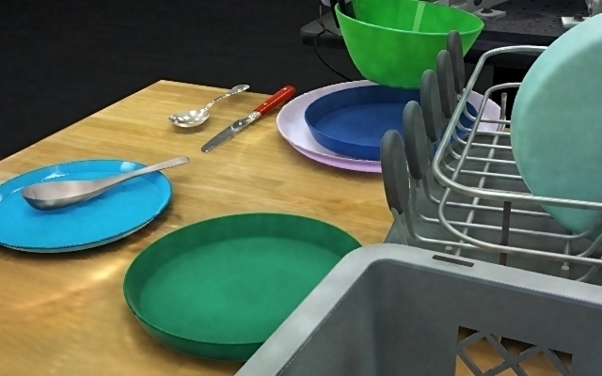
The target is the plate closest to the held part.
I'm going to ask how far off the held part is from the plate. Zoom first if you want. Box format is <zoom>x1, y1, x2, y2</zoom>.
<zoom>230, 0, 570, 340</zoom>
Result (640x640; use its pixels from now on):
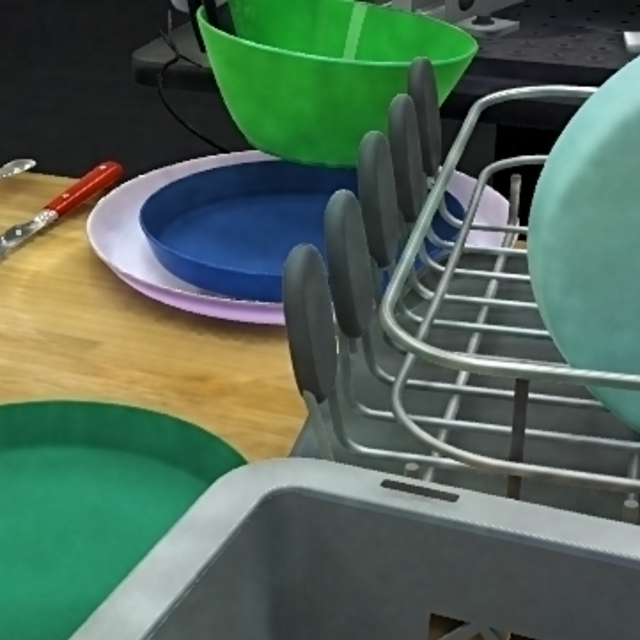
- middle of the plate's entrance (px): (301, 212)
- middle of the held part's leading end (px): (319, 144)
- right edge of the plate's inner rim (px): (463, 212)
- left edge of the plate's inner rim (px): (143, 212)
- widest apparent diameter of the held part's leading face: 150 px
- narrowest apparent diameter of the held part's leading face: 42 px
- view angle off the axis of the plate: 69 degrees
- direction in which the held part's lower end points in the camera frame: [-0.09, 0.91, 0.41]
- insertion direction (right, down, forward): [0.04, 0.90, 0.43]
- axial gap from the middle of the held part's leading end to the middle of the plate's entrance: 29.7 mm
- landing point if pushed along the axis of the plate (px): (318, 192)
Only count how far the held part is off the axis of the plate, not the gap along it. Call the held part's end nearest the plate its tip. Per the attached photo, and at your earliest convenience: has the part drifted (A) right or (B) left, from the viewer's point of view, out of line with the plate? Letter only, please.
A
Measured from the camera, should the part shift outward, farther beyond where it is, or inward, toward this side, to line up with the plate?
Inward
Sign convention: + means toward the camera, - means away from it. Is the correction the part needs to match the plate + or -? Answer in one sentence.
The correction is +.
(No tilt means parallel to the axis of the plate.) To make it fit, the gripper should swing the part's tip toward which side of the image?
Right
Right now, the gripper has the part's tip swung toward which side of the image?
Left
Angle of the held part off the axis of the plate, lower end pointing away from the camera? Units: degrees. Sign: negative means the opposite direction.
-2
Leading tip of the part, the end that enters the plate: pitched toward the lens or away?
Toward the lens
